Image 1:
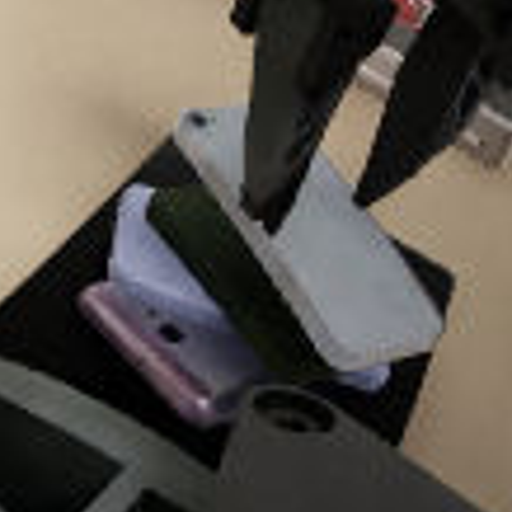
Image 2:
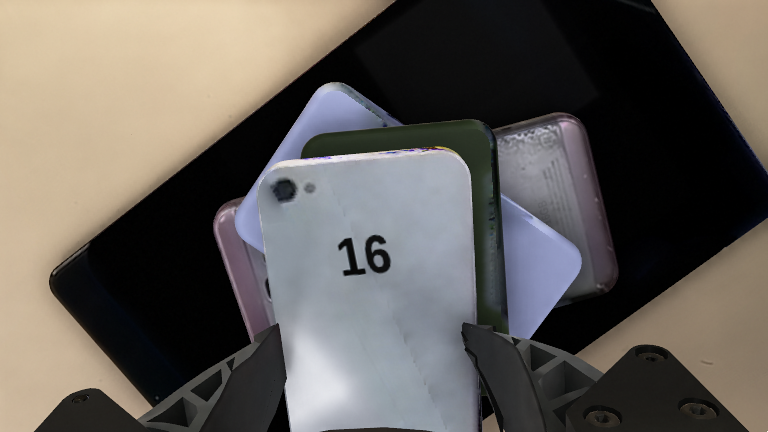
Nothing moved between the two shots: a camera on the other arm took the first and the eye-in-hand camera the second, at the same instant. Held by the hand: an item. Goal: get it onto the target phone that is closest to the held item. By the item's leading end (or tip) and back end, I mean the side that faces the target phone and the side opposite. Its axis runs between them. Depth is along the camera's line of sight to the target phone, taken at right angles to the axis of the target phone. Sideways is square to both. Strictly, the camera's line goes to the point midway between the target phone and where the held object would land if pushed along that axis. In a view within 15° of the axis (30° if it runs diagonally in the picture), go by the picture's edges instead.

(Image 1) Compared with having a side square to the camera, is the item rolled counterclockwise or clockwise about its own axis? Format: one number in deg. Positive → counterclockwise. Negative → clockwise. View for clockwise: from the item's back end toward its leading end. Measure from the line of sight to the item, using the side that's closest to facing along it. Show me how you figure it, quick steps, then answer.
Across its leading end, its midline runs from [221, 122] to [391, 361]
Square to the camera, that would run from [175, 141] to [430, 328]
So it's rolled about 32° clockwise
Final answer: -32
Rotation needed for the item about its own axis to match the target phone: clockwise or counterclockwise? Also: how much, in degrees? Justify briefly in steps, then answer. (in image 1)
Across its leading end, its midline runs from [221, 122] to [391, 361]
Matched to the target phone, that would run from [220, 122] to [392, 361]
So it's rolled about 0°
Final answer: 0°
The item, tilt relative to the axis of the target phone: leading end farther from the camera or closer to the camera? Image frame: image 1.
Farther
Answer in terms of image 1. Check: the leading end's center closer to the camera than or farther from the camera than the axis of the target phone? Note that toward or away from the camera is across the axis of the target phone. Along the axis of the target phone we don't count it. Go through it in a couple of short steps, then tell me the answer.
Image 1: leading end at [304, 233], target phone at [277, 262]
Image 2: leading end at [378, 334], target phone at [409, 270]
Let g be the gap along the axis, d the offset away from image 1's camera, and s the offset to the right in image 1
s ≈ 4.1 mm
In image 1 it looks 12.3 mm out along the axis: 0.89 g + 0.46 d = 12.3
In image 2 it looks -13.8 mm across the axis (right is positive): 0.9 d + 0.44 s = -13.8
Solving: g = 22.8 mm, d = -17.3 mm
Final answer: Closer
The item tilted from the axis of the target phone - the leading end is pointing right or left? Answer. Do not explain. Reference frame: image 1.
Left
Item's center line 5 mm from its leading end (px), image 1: [311, 221]
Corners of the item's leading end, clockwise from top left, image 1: [163, 125], [274, 118], [443, 348], [333, 375]
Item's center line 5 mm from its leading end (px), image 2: [378, 341]
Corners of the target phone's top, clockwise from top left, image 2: [297, 136], [495, 118], [513, 394], [328, 412]
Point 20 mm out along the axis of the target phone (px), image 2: [413, 285]
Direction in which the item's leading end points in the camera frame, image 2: [-0.02, -0.27, 0.96]
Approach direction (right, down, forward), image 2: [-0.02, -0.15, 0.99]
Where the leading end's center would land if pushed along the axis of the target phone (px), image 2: [377, 311]
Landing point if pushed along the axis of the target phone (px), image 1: [276, 289]
